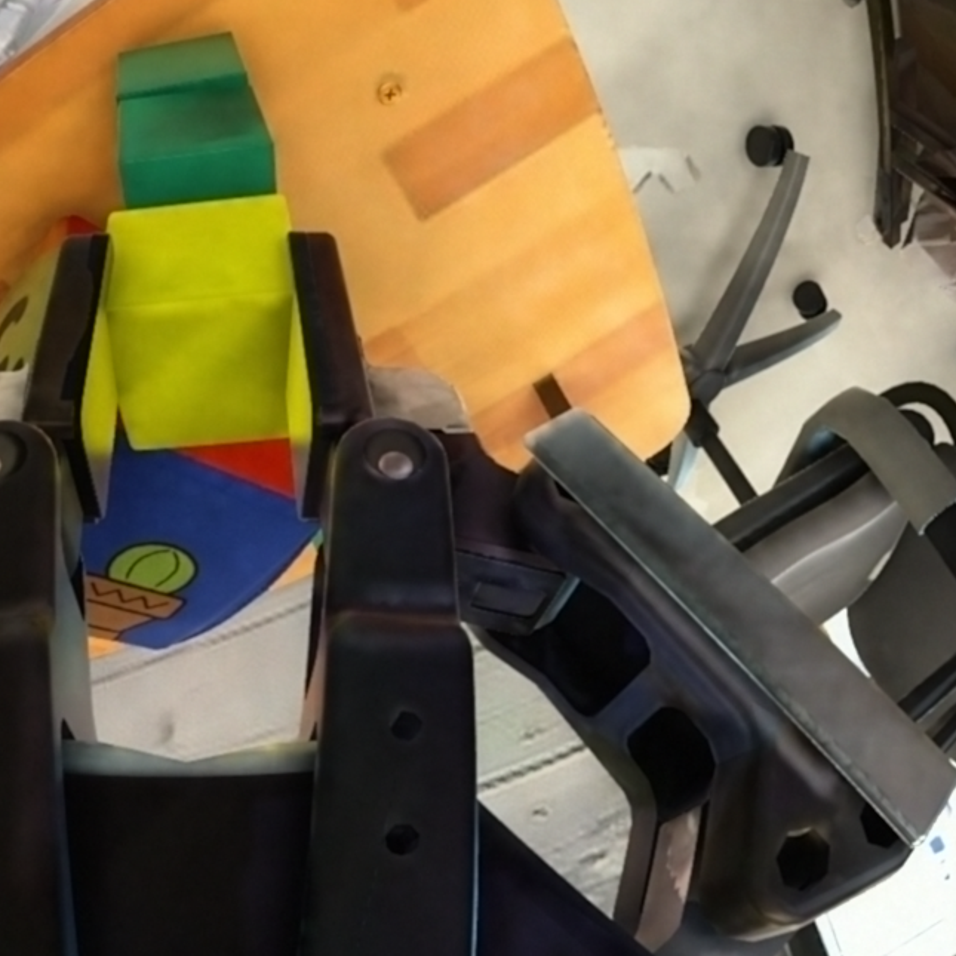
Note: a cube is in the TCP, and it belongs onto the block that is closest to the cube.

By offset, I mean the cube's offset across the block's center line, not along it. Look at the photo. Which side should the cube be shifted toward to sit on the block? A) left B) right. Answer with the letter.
B
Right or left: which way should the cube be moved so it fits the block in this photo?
right
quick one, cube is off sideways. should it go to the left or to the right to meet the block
to the right
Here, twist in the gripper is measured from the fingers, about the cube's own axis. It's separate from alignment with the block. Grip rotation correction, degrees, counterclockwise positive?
-6°
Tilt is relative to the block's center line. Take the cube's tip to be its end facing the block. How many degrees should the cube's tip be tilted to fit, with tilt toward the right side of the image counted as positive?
-5°
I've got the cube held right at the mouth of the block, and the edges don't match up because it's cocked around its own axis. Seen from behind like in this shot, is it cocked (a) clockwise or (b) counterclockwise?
b
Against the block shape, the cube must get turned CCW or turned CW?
CW
